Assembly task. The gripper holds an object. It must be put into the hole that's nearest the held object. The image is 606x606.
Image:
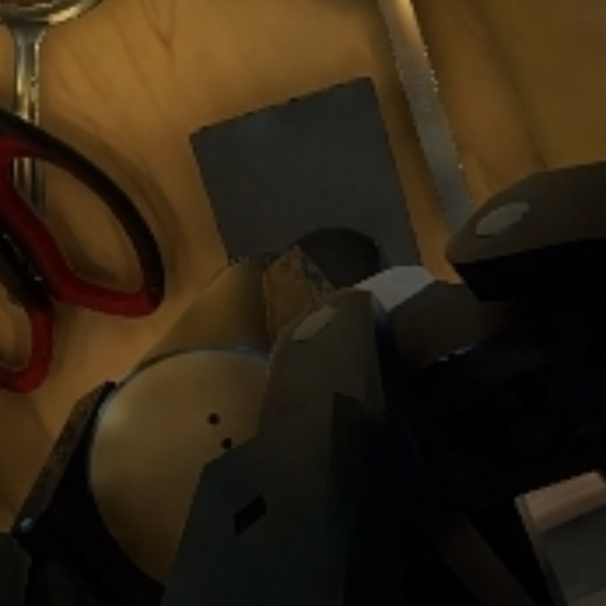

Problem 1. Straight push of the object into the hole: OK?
Not yet. Swing the object's rear end 4 degrees to the right and 7 degrees further from the camera, pivoting on its leading end. Move the object 19.8 mm to the right and 15.6 mm further from the camera. Then guide it straight in.

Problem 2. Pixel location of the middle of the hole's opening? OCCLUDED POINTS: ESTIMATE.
(333, 285)

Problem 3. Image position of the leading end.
(268, 323)

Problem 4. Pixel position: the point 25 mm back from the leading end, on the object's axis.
(260, 352)

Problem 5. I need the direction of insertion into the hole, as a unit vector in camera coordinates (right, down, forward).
[0.02, -0.19, 0.98]

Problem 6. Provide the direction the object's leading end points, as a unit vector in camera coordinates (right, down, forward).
[0.12, -0.09, 0.99]

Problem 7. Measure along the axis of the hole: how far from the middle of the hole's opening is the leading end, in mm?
Unclear from this far: roughly 53 to 77 mm. A closer look would settle it.

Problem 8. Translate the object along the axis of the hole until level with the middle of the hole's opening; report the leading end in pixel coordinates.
(261, 257)

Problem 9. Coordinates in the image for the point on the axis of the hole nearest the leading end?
(368, 362)
